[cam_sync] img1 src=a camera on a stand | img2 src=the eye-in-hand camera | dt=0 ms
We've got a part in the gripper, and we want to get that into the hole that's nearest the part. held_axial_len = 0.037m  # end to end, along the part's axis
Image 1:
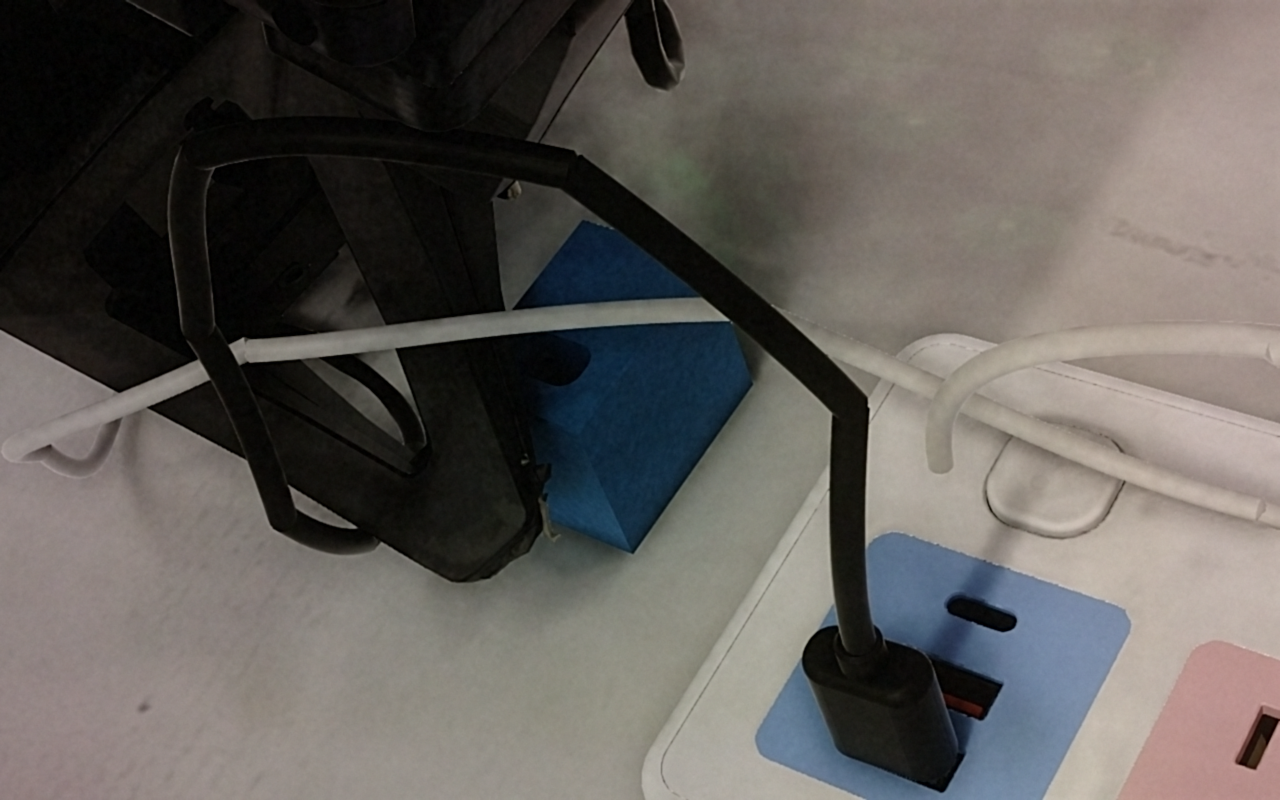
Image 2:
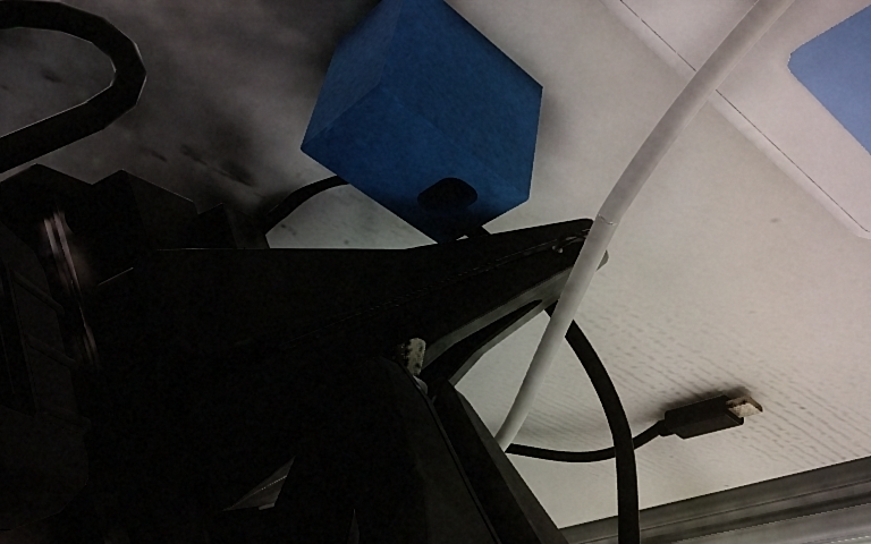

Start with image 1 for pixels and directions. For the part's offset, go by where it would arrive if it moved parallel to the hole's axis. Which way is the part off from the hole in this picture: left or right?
right

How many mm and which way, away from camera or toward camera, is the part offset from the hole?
0.9 mm away from the camera.

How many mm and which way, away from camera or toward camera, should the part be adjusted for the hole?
0.9 mm toward the camera.

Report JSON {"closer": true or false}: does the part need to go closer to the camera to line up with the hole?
{"closer": true}
